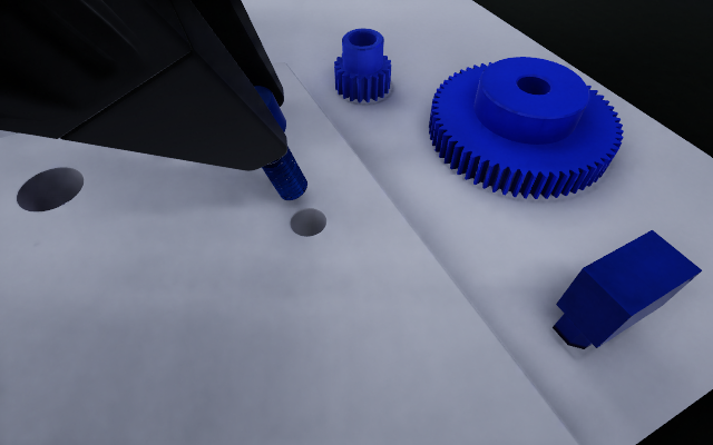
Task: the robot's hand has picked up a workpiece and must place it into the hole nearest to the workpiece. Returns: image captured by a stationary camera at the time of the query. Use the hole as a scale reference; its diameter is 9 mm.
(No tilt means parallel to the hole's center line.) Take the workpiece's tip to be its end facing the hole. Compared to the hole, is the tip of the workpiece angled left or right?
Right.

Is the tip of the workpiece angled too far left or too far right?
Too far right

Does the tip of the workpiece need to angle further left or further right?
Further left

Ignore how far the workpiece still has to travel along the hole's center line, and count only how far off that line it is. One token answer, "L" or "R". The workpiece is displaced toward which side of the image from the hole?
L

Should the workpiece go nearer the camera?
Yes

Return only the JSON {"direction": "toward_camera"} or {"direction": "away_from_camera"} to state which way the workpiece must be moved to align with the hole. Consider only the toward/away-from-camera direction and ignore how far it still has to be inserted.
{"direction": "toward_camera"}
